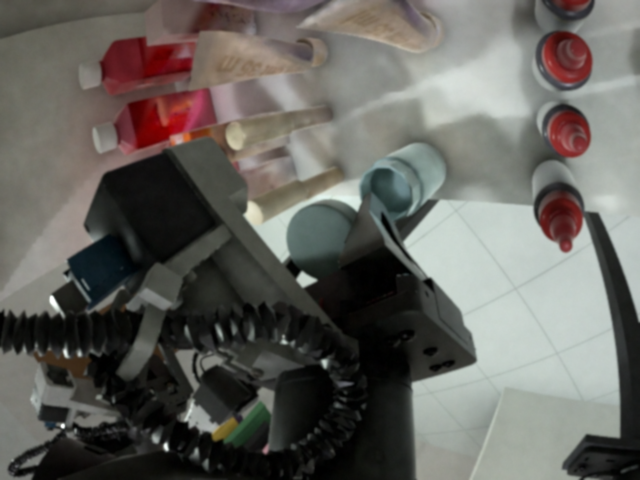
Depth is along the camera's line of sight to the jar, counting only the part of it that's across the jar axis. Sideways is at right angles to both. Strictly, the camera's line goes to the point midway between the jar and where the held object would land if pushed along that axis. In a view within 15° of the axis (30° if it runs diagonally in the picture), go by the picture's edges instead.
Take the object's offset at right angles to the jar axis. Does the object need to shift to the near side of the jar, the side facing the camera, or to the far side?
near

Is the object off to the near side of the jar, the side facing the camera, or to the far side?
far

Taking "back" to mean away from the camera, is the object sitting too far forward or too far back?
too far back

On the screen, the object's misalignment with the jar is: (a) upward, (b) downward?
(b) downward

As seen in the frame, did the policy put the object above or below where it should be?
Below

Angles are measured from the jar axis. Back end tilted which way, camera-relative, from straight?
Toward the camera.
